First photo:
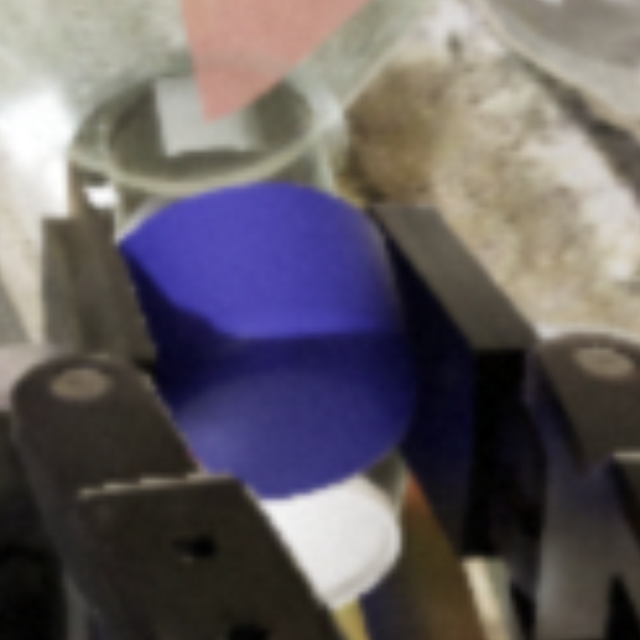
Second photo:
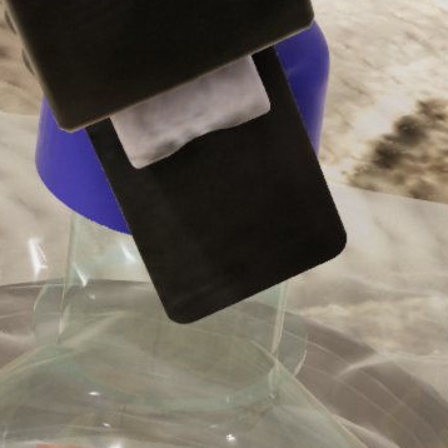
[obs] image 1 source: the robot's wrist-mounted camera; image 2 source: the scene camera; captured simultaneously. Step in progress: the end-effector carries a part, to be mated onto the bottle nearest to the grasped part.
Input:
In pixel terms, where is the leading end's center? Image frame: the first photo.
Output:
(241, 279)
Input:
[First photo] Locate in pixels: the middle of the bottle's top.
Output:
(232, 244)
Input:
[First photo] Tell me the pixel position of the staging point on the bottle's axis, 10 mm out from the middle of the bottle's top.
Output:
(246, 314)
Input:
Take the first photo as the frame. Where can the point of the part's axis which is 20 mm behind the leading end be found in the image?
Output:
(275, 436)
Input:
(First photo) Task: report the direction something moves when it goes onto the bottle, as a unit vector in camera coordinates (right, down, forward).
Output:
[-0.05, -0.68, 0.73]
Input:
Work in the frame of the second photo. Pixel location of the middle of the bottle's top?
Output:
(183, 222)
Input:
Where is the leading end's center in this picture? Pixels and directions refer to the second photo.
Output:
(173, 173)
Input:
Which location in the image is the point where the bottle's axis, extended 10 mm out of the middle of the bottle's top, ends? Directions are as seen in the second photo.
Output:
(193, 146)
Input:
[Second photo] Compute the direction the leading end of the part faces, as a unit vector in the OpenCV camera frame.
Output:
[-0.10, 0.83, 0.55]
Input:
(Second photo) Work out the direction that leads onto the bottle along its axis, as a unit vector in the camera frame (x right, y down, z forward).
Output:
[-0.09, 0.82, 0.56]
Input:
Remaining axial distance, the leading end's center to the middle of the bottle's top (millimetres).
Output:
6.8 mm
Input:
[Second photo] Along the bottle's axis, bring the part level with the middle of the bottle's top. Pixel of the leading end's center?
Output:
(166, 224)
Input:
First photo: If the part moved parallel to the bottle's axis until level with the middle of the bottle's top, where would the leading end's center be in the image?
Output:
(232, 232)
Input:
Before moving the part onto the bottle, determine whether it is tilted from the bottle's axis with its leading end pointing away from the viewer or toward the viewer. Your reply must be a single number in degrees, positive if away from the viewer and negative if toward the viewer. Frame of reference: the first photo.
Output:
-1
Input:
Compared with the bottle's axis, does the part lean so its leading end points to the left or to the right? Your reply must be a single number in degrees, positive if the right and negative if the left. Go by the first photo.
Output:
0
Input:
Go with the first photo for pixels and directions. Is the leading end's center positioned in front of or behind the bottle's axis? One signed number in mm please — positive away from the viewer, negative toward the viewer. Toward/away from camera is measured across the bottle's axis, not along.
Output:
-2.1
